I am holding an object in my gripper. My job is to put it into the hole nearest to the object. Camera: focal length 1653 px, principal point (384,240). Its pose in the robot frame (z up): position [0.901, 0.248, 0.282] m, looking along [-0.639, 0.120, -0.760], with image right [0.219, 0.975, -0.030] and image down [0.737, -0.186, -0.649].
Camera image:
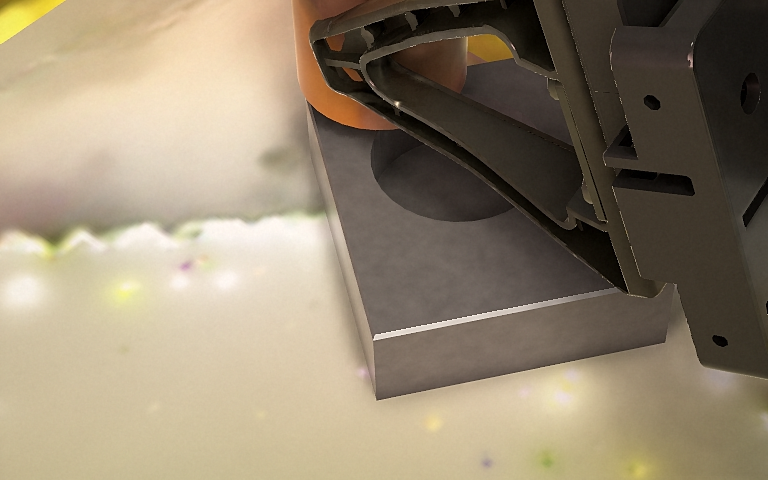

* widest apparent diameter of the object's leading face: 169 px
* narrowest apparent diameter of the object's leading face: 115 px
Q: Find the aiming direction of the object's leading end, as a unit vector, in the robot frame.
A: [0.01, -0.01, -1.00]
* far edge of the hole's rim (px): (455,93)
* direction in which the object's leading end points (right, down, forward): [0.02, 0.66, 0.75]
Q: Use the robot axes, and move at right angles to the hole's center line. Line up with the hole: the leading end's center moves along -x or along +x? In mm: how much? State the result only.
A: 19.8 mm +x
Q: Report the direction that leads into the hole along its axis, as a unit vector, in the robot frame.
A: [0.00, 0.00, -1.00]
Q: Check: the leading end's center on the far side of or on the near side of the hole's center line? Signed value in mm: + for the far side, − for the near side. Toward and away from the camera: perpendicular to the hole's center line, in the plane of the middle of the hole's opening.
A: 17.0
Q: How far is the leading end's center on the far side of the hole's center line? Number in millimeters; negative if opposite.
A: 17.0
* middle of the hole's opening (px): (458,155)
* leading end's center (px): (382,70)
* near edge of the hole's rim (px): (461,222)
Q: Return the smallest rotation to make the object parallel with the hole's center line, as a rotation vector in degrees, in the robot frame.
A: [1, 1, 0]
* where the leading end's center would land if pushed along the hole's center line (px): (383,96)
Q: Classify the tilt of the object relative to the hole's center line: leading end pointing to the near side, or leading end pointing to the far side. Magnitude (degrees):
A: 1 deg to the near side
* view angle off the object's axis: 47 deg
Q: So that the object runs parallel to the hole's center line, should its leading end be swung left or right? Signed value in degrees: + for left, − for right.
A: 0
